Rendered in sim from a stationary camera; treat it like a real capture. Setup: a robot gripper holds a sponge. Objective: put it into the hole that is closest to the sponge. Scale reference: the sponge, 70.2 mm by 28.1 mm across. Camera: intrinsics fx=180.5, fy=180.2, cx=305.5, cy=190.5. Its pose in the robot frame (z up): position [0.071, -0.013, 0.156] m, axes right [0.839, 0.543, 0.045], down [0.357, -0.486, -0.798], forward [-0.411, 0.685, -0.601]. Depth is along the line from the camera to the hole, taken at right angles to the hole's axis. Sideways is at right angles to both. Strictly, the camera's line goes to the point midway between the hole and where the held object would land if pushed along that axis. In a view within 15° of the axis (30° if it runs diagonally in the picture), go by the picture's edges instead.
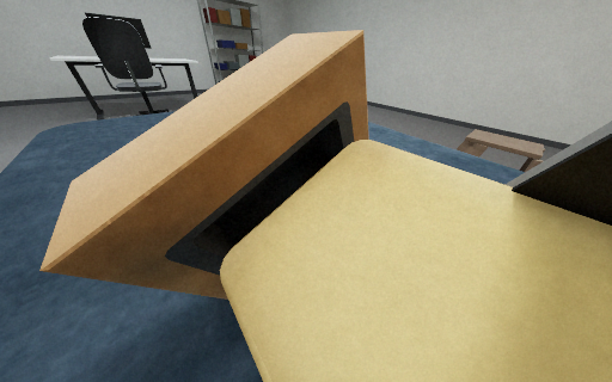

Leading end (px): [305, 210]
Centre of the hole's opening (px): [287, 195]
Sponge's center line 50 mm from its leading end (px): [436, 322]
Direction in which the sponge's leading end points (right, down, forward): [-0.62, -0.47, 0.63]
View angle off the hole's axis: 49°
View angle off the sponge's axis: 55°
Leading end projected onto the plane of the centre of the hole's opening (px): [288, 195]
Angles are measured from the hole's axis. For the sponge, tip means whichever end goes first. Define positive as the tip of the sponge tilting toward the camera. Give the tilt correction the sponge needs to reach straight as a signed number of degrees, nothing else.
2
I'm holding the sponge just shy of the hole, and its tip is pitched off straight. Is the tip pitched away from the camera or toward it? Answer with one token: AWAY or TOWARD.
AWAY
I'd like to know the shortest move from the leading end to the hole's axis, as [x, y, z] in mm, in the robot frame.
[-0.2, -0.6, 0.0]
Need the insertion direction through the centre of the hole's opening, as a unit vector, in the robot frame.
[-0.95, 0.31, 0.00]
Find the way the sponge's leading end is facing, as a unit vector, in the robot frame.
[-0.95, 0.32, -0.03]
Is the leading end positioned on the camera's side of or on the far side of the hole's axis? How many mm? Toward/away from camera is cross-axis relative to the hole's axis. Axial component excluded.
0 mm
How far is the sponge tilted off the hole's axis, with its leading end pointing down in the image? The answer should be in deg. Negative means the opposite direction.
1
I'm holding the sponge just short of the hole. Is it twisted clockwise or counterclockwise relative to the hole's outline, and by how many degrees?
Clockwise, 2 degrees.
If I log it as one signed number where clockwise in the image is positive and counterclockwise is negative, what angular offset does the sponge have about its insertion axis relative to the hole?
2°
